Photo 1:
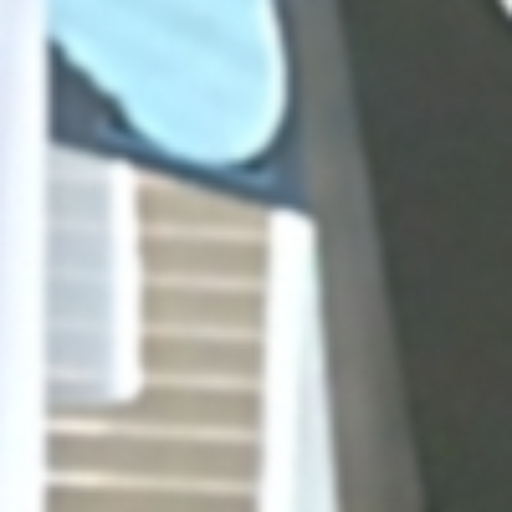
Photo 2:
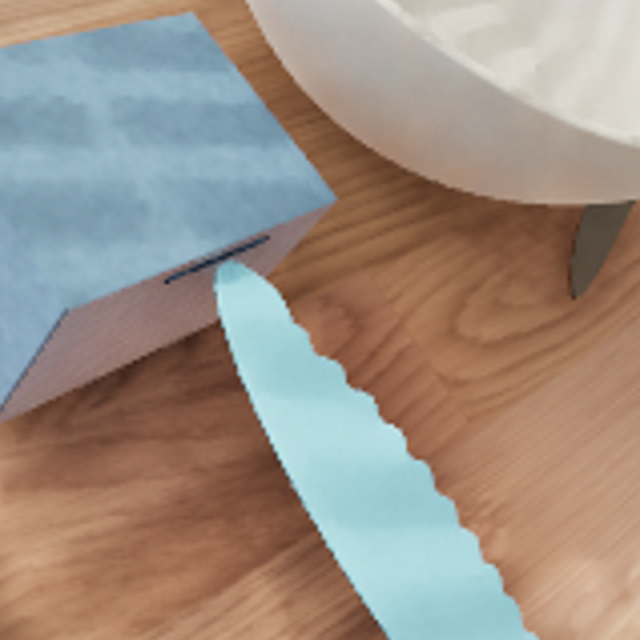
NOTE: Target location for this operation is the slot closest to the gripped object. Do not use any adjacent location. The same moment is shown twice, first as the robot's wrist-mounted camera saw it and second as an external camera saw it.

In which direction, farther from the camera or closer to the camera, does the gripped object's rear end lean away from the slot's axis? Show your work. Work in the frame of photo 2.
If it were straight, the gripped object would be seen about 76° from end-on
It's seen about 90° from end-on
Its rear end leans 90 - 76 = 14° farther from the camera, so its leading end points closer to the camera
Final answer: Farther
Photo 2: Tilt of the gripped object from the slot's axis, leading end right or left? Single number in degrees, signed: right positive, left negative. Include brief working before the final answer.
Leading end at (223, 263)
50 mm back along its center line: (351, 475)
If it were straight, that would be at (373, 469)
The difference has a component of 22.1 px left
At about 5.11 px/mm, that's 22.1 / 5.11 = 4.3 mm
Its rear end leans asin(4.3 / 50) = 5° that way, so its leading end points right
Final answer: 5
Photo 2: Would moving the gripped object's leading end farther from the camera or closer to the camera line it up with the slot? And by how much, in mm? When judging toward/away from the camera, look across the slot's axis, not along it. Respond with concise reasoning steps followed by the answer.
Leading end at (223, 263), slot at (220, 258)
Gap along the axis ≈ 1.2 mm
Pushed straight in, it lands at (219, 258)
Its miss has a component of 0.0 px farther from the camera
Scale that way ≈ 1.22 px/mm
Offset = 0.0 / 1.22 = 0.0 mm
Final answer: 0.0 mm
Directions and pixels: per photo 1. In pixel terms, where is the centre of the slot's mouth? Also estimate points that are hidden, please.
(185, 151)
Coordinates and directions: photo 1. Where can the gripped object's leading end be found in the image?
(185, 151)
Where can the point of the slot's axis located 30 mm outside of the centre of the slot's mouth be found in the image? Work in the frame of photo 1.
(185, 159)
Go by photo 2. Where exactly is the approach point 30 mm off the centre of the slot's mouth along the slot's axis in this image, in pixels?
(309, 380)
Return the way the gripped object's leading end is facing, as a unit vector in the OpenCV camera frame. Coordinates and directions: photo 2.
[-0.51, -0.86, 0.01]
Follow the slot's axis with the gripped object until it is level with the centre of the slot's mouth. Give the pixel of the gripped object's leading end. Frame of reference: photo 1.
(185, 150)
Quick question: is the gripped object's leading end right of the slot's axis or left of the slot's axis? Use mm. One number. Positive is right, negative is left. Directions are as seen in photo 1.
0.1
